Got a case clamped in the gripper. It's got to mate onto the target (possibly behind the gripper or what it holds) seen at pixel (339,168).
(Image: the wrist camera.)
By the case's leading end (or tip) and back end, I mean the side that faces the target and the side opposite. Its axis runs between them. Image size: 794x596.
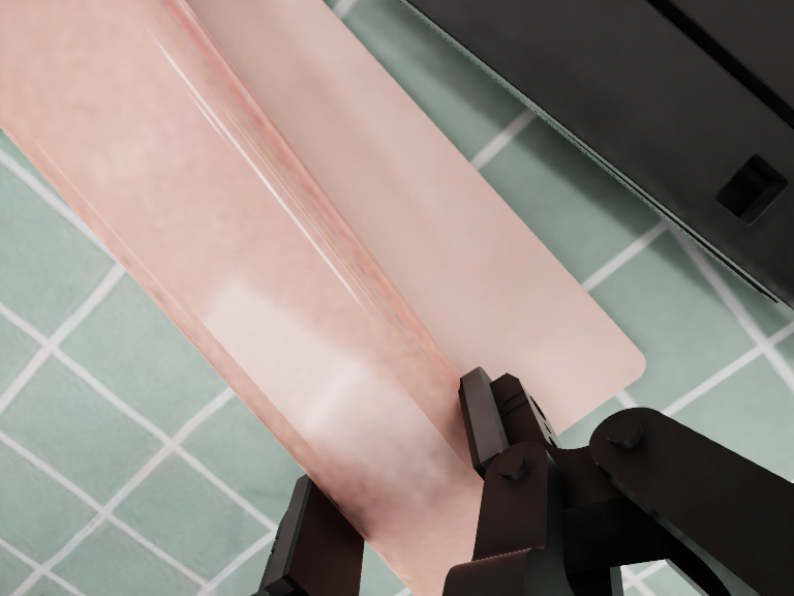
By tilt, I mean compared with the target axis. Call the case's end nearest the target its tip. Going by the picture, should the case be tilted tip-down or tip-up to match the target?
tip-up

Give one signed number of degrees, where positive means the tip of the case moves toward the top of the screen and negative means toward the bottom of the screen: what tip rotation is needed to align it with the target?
2

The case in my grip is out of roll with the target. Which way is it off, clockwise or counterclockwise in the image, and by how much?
Clockwise, by 9°.

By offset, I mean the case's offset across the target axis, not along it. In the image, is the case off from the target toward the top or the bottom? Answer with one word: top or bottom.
bottom
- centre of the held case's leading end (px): [306, 310]
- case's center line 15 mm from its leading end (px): [293, 332]
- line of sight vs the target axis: 10°
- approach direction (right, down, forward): [0.03, -0.33, 0.94]
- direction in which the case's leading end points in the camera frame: [0.02, -0.31, 0.95]

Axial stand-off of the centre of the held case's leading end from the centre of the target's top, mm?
Unclear when looking along the axis: roughly 9 to 24 mm. A side view would help.
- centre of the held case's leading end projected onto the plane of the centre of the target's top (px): [318, 288]
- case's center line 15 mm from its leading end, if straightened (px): [292, 334]
